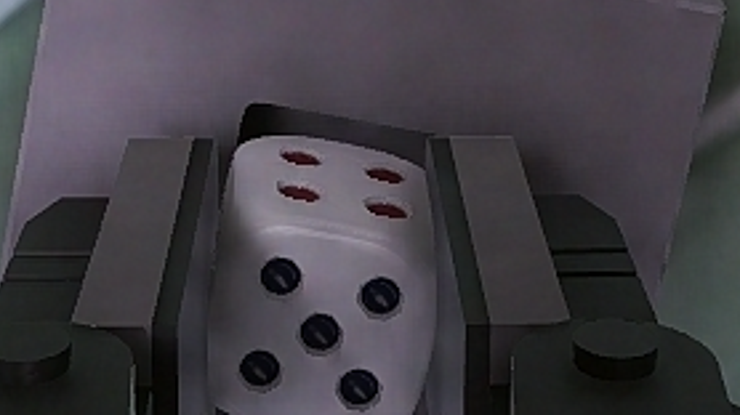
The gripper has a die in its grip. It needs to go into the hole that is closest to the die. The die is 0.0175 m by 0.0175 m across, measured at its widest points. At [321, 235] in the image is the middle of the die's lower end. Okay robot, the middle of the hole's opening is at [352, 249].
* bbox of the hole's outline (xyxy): [197, 99, 510, 395]
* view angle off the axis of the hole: 22 degrees
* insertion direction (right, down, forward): [0.00, -0.18, 0.98]
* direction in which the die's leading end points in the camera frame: [-0.02, -0.23, 0.97]
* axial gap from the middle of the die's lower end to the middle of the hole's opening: 1 mm
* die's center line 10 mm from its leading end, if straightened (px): [318, 283]
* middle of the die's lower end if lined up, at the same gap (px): [352, 254]
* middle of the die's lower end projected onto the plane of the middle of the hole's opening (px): [321, 230]
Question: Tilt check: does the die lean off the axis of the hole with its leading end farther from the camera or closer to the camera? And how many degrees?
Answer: 3 degrees closer
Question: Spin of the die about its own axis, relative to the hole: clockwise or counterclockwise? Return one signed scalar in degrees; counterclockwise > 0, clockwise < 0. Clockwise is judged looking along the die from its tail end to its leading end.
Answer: -1
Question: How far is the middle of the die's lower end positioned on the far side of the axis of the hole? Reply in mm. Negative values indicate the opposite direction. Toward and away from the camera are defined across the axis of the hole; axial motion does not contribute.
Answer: -2
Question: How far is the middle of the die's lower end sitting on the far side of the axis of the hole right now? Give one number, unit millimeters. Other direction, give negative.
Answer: -2
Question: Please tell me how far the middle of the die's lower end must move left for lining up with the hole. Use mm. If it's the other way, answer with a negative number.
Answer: -3
